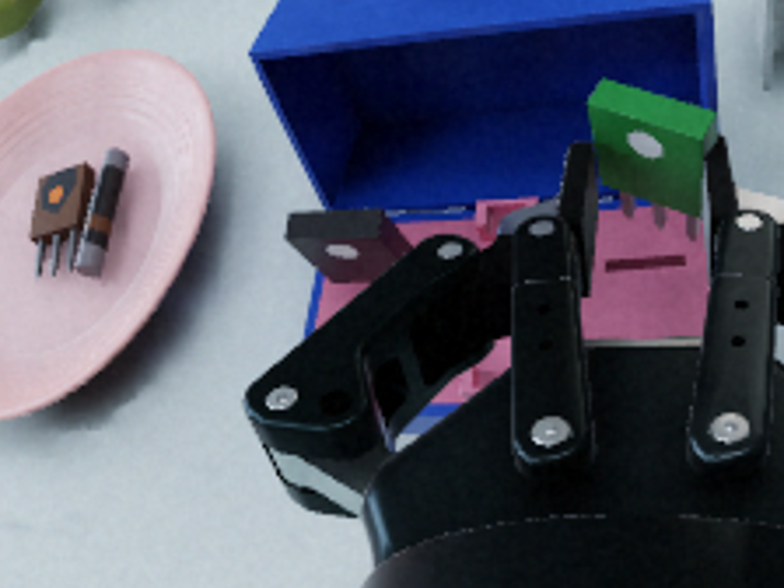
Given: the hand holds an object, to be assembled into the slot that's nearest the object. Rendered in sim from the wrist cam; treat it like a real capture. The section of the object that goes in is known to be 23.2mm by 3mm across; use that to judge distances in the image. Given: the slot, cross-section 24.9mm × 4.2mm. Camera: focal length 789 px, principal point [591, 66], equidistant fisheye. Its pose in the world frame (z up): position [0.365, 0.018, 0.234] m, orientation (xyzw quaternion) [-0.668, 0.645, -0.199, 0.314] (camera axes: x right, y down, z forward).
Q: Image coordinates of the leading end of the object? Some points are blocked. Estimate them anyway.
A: [661, 229]
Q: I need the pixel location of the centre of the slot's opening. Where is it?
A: [644, 263]
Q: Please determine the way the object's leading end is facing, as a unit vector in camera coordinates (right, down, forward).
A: [0.11, 0.69, 0.71]
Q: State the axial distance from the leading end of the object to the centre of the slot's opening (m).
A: 0.0165
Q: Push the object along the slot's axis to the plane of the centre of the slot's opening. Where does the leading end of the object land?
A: [664, 256]
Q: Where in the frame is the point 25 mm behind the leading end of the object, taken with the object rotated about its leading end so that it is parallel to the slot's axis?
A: [654, 180]
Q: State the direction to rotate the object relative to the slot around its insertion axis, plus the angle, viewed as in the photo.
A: counterclockwise, 27°
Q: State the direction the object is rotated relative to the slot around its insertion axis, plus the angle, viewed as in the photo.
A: clockwise, 27°
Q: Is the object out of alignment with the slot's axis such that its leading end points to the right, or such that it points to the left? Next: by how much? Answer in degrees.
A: 2 degrees left
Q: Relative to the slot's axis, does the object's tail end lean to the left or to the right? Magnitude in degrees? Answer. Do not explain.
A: 2 degrees right
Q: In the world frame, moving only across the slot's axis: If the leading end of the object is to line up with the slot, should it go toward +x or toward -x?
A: -x
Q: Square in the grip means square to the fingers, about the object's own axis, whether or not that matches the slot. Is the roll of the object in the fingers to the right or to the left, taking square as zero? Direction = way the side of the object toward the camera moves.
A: Left
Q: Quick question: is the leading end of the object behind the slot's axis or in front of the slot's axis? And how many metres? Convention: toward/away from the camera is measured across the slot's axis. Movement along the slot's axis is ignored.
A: 0.0013 m behind
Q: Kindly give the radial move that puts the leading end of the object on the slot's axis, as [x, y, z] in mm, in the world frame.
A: [-2.4, 6.0, 0.0]
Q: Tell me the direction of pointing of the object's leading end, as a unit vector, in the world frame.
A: [-0.02, 0.02, -1.00]
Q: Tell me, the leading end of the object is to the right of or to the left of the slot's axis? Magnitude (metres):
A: 0.0063 m right
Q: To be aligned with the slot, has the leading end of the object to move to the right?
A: No
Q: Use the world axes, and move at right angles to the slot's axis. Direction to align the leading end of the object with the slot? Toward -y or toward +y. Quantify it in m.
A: 0.0060 m +y
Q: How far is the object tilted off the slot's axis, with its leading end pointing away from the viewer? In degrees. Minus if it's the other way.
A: -1
